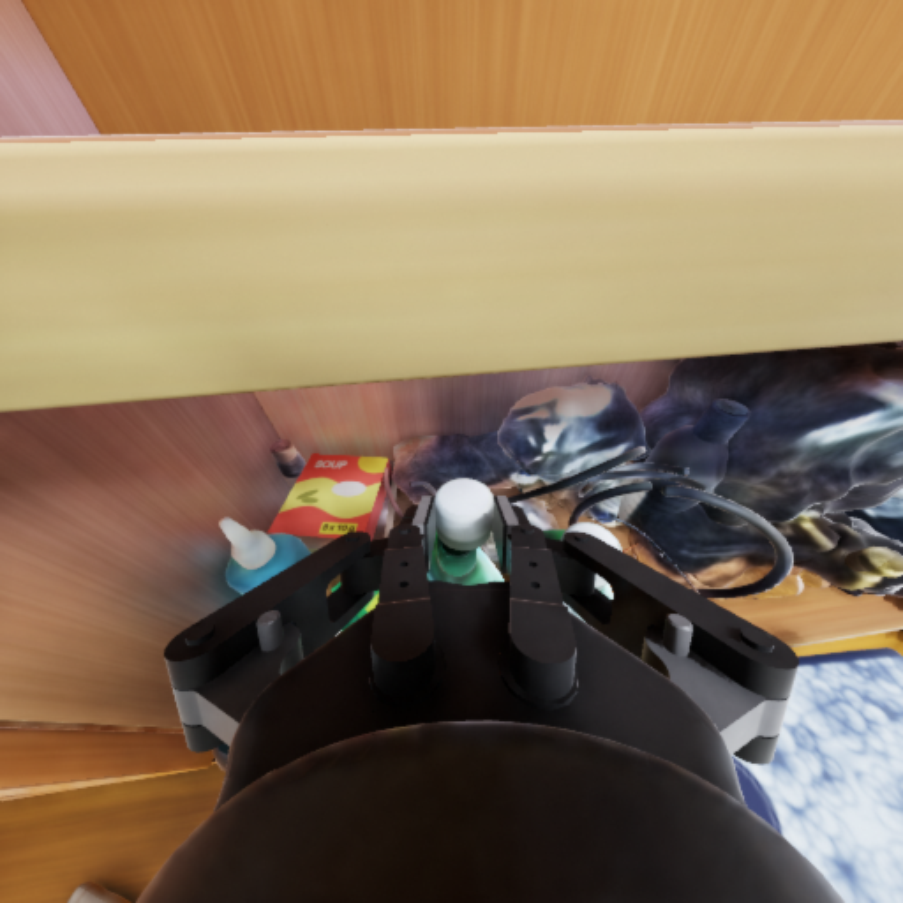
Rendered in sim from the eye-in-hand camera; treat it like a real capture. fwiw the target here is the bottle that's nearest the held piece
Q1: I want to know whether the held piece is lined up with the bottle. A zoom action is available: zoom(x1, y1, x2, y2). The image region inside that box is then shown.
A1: zoom(370, 430, 550, 610)
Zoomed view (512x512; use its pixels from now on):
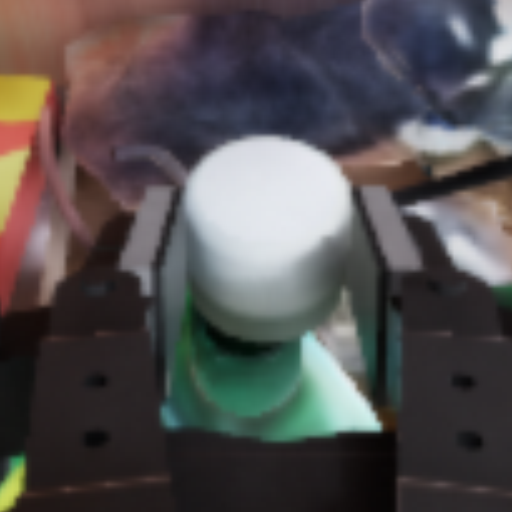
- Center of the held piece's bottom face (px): [266, 273]
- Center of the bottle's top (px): [246, 311]
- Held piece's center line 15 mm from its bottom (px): [266, 221]
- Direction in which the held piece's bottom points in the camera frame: [0.02, 0.79, 0.61]
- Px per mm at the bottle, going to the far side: 4.8
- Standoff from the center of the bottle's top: 2.2 mm
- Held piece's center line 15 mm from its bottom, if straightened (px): [267, 230]
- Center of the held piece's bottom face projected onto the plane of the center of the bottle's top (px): [266, 279]
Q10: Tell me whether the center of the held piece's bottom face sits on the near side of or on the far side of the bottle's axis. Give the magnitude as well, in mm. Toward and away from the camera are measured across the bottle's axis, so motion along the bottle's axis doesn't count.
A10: 7.1 mm to the far side
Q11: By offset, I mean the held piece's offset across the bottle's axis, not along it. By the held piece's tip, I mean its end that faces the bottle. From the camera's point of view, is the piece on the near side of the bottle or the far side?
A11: The far side.
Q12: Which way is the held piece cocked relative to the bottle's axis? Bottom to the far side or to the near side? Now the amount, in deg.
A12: 8° to the near side
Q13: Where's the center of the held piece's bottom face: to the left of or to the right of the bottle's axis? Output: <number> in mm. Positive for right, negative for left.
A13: 3.7
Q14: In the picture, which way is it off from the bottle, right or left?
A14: right
